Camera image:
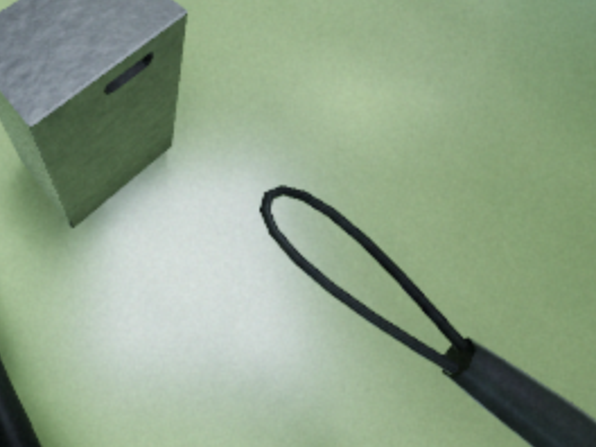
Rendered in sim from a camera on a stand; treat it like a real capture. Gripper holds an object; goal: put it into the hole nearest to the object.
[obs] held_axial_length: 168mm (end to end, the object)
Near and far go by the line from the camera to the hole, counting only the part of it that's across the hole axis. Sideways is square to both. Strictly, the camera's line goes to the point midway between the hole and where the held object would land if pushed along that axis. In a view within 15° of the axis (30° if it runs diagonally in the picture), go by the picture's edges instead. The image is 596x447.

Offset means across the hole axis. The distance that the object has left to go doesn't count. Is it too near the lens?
Yes

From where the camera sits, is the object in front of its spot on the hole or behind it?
in front

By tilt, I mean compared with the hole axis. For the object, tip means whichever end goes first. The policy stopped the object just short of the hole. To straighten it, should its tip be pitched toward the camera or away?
Its tip should be pitched away from the camera.

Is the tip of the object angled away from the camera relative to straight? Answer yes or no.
no

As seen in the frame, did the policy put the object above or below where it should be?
Above
